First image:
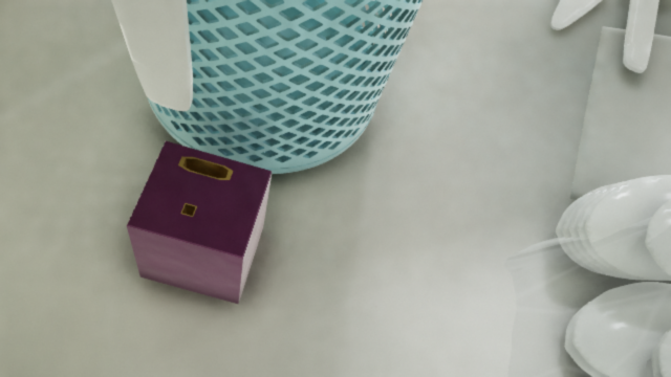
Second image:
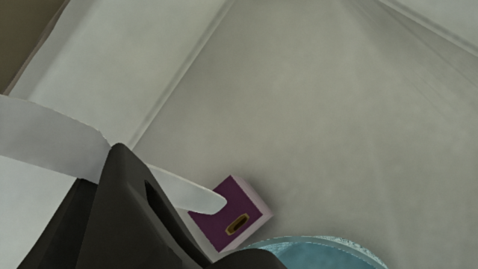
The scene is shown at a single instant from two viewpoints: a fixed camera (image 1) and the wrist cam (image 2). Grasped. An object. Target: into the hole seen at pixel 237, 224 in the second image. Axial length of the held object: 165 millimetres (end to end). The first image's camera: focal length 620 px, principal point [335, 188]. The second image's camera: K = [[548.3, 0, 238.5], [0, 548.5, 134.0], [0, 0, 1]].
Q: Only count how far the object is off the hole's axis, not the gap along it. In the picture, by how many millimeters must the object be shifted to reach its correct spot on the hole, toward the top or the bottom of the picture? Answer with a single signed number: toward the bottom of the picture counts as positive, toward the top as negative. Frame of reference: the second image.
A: +8.1 mm
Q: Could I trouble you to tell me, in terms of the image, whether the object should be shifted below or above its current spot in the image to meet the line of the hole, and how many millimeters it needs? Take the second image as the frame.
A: Below, 8.1 mm
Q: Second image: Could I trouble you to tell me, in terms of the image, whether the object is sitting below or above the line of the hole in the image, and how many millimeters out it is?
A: Above, 8.1 mm
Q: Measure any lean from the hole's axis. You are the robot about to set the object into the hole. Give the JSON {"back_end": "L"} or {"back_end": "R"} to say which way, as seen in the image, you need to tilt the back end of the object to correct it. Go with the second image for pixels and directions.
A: {"back_end": "R"}
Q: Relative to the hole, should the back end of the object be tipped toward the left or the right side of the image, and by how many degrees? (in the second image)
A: Toward the right side, 7.2 degrees
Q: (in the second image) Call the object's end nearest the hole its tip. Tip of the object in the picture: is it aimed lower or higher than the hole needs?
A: lower
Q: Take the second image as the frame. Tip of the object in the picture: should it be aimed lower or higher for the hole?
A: higher
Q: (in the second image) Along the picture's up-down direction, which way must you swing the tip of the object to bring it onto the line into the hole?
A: Upward
